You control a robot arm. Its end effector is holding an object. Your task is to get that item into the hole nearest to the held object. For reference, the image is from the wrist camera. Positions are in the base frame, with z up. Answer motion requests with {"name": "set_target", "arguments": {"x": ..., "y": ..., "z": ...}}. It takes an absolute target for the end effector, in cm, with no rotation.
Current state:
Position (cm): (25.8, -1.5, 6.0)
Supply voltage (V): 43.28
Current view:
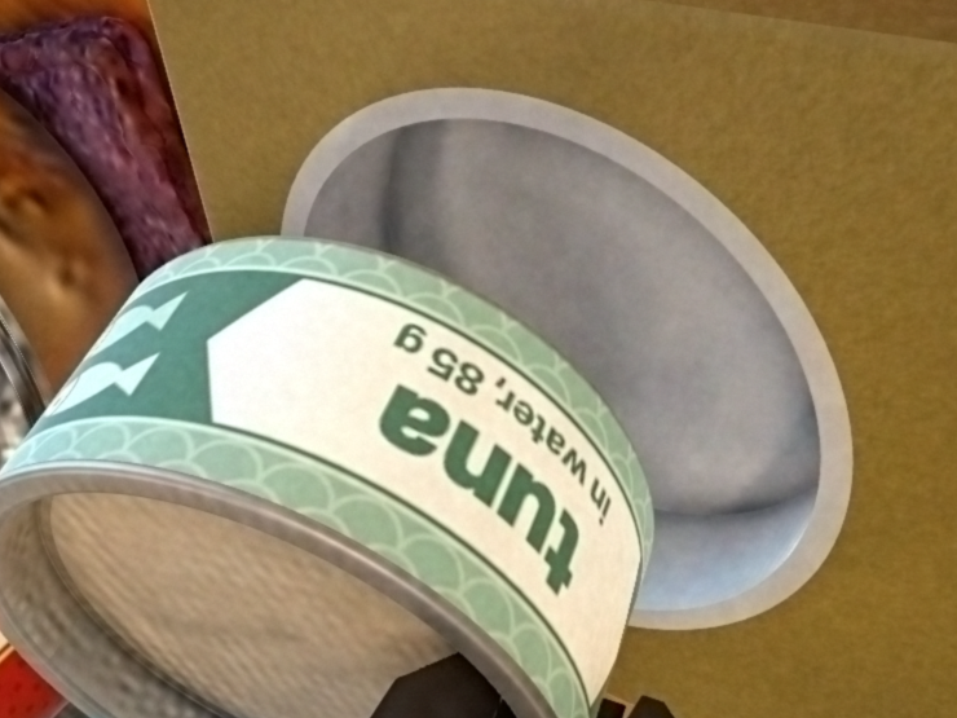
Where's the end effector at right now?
(25.8, -1.5, 6.0)
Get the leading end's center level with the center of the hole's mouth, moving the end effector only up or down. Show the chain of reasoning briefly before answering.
Now at (25.8, -1.5, 6.0)
Move by (0.0, 0.0, -1.8)
x: 25.8 + 0.0 = 25.8
y: -1.5 + 0.0 = -1.5
z: 6.0 - 1.8 = 4.2
=> {"name": "set_target", "arguments": {"x": 25.8, "y": -1.5, "z": 4.2}}
